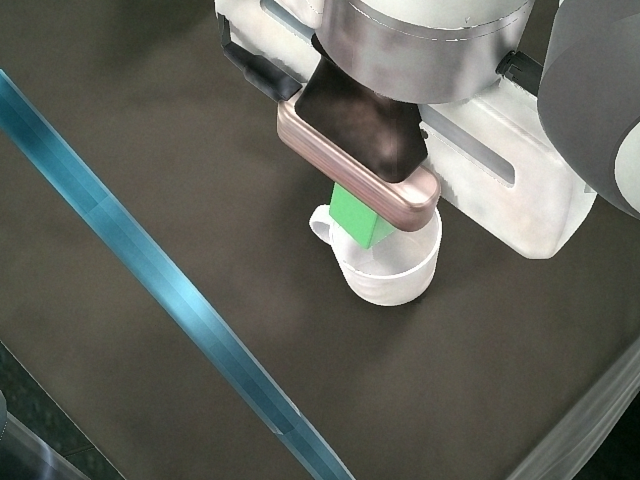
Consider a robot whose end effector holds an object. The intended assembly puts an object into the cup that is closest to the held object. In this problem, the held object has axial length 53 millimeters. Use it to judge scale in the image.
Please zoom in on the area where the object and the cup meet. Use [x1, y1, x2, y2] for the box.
[260, 100, 520, 360]
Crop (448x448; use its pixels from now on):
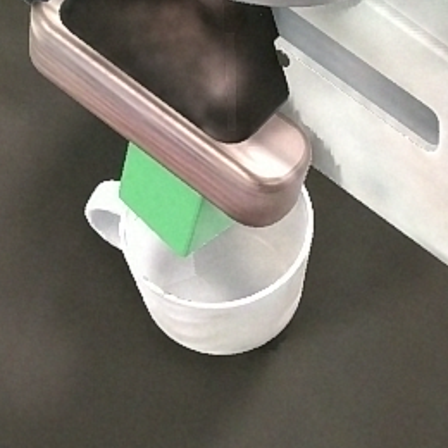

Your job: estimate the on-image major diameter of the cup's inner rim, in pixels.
182

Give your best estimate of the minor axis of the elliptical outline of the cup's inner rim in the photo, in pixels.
158

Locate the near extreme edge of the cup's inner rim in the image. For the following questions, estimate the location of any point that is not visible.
[226, 303]

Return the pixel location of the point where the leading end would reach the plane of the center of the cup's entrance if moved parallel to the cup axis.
[186, 223]

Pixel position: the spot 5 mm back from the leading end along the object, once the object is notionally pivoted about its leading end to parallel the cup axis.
[182, 196]

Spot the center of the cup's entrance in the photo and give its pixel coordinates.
[215, 221]

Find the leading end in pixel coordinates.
[183, 203]

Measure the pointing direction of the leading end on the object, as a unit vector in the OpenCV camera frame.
[-0.12, 0.56, 0.82]

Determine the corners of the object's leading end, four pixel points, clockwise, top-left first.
[114, 196], [185, 148], [252, 211], [182, 261]

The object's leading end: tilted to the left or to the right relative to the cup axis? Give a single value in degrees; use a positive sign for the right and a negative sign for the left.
-13.9

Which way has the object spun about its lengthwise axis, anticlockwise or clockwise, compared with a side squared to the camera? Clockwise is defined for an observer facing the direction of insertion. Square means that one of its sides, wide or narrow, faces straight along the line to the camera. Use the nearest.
Clockwise

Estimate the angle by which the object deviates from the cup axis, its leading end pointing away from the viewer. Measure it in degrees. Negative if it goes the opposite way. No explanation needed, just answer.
-5.8

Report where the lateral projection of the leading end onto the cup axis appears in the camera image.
[213, 201]
